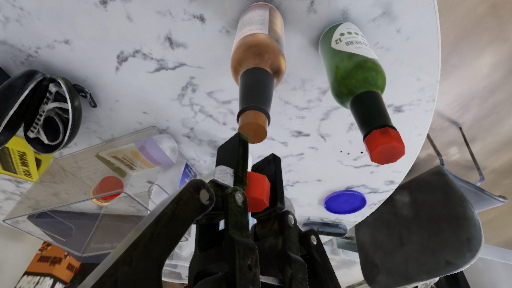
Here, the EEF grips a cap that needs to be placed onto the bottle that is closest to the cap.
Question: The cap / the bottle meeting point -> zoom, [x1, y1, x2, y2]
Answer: [180, 120, 310, 250]
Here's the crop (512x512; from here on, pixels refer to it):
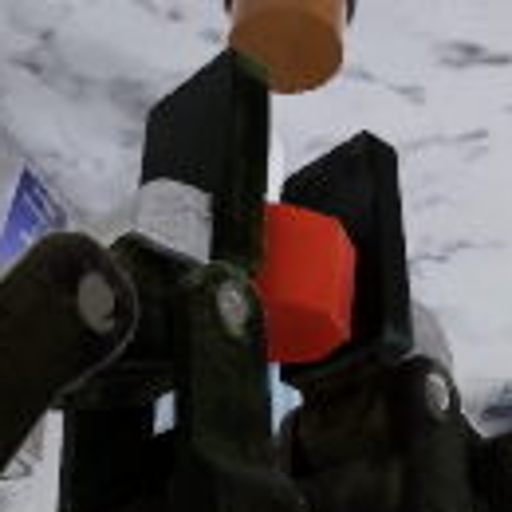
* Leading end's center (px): (271, 243)
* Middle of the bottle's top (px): (285, 52)
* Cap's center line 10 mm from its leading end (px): (267, 306)
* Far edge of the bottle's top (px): (281, 94)
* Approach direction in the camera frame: [0.05, -0.71, 0.70]
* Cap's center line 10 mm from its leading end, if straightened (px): (267, 301)
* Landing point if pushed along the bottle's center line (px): (285, 70)

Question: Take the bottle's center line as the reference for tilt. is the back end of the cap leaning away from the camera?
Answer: yes

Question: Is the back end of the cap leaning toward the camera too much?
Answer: No

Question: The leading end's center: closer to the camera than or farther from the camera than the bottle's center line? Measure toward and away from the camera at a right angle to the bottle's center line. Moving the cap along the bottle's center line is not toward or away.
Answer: Farther

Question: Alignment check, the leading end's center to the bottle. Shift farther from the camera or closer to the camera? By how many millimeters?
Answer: 4.3 mm closer

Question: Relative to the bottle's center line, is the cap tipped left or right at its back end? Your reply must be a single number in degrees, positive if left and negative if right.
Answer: -0.8
